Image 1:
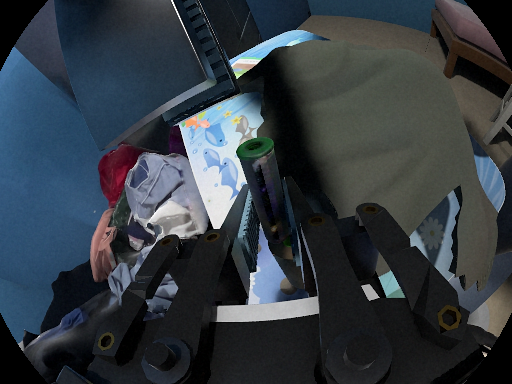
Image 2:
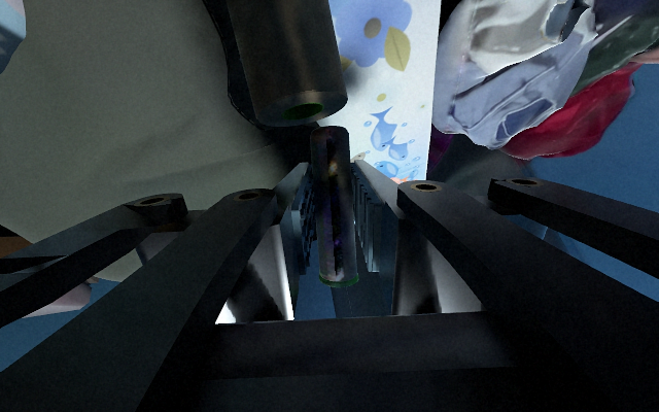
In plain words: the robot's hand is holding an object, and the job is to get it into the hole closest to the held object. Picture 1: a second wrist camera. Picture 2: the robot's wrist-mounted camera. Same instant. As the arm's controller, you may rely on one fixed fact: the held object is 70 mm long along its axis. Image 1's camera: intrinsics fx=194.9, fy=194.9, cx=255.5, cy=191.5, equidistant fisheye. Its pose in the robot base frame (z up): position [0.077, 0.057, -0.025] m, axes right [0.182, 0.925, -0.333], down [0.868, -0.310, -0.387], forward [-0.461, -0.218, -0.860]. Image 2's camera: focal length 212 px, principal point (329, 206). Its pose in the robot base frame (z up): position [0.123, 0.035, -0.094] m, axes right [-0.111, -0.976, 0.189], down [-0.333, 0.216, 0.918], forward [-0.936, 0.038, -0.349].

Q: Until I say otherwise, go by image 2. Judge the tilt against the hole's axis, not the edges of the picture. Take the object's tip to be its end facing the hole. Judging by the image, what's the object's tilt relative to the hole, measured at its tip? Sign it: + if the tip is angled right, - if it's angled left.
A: 9.6°
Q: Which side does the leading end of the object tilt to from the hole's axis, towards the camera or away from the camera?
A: Away
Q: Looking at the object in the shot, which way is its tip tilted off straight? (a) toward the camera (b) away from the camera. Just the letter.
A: b
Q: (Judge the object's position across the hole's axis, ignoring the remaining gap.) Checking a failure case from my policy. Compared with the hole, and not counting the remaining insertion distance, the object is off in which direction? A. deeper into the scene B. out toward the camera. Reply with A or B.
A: B
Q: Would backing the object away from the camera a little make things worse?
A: No
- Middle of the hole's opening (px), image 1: (293, 235)
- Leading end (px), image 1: (277, 233)
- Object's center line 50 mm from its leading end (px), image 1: (264, 177)
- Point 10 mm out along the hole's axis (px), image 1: (290, 227)
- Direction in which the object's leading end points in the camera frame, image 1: [0.22, 0.75, 0.62]
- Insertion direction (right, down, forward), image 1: [0.38, 0.75, 0.54]
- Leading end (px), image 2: (329, 131)
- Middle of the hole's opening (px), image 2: (303, 112)
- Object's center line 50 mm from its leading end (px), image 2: (334, 239)
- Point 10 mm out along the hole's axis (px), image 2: (308, 133)
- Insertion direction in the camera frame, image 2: [-0.22, -0.97, -0.13]
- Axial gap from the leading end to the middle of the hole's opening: 12.2 mm
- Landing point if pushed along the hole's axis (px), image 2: (323, 103)
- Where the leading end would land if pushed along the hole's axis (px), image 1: (282, 243)
